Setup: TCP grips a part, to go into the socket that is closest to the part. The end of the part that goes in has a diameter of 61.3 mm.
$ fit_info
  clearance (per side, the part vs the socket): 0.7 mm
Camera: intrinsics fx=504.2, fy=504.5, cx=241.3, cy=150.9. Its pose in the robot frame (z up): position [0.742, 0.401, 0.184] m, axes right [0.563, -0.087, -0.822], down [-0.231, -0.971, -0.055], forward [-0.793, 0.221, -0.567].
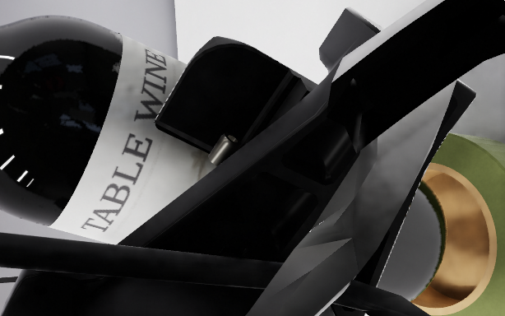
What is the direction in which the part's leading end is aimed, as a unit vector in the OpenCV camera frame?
[0.83, 0.33, 0.45]
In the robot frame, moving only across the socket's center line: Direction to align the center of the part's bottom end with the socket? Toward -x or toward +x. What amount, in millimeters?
-x, 2.8 mm
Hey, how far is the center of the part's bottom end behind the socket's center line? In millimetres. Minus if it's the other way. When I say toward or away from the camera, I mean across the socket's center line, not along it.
-2.9
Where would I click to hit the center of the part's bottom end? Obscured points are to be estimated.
(392, 241)
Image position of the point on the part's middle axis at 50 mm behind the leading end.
(301, 207)
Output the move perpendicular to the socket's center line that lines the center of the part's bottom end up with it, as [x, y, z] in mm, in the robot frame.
[-2.8, 0.9, 0.0]
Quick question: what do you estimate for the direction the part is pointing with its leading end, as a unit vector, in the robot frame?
[0.03, -0.30, -0.95]
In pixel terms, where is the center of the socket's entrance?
(423, 237)
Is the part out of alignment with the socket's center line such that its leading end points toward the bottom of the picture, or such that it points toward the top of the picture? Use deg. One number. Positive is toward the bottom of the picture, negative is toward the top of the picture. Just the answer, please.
+17.1
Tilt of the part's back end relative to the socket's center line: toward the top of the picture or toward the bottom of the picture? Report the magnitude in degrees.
up, 17.1°
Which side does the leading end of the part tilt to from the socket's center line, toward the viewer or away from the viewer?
toward
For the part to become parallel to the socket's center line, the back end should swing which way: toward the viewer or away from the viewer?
toward
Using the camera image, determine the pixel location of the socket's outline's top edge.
(414, 169)
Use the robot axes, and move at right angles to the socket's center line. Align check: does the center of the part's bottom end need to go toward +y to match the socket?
yes
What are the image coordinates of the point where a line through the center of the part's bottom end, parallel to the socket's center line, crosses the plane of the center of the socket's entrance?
(428, 238)
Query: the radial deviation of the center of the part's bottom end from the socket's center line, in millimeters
3.0 mm
